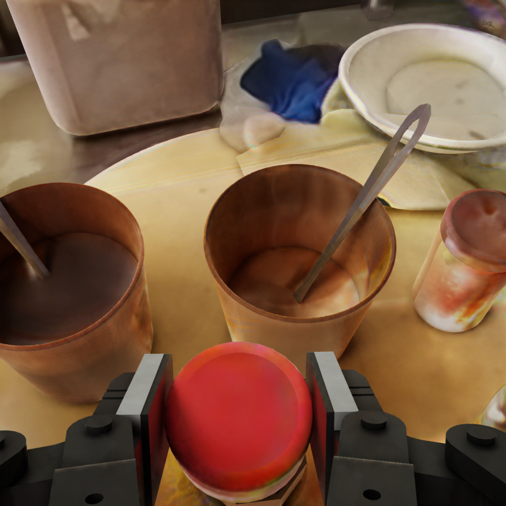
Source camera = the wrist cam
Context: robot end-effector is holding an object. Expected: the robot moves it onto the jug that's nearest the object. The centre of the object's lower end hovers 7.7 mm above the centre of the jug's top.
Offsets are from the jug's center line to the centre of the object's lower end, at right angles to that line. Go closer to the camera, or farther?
Closer.
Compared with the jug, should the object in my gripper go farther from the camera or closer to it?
It should go closer to the camera.
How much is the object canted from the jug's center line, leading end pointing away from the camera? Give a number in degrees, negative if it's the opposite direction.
4
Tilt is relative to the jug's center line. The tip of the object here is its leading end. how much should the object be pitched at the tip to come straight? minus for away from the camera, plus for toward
+4°
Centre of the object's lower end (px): (240, 430)
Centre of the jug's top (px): (253, 447)
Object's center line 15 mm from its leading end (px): (239, 416)
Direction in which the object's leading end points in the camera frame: [-0.01, 0.50, 0.87]
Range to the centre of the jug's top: 16.9 cm
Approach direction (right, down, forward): [0.00, 0.56, 0.83]
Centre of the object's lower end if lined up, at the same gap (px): (253, 439)
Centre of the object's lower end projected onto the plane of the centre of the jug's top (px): (240, 439)
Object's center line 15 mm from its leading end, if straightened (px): (239, 412)
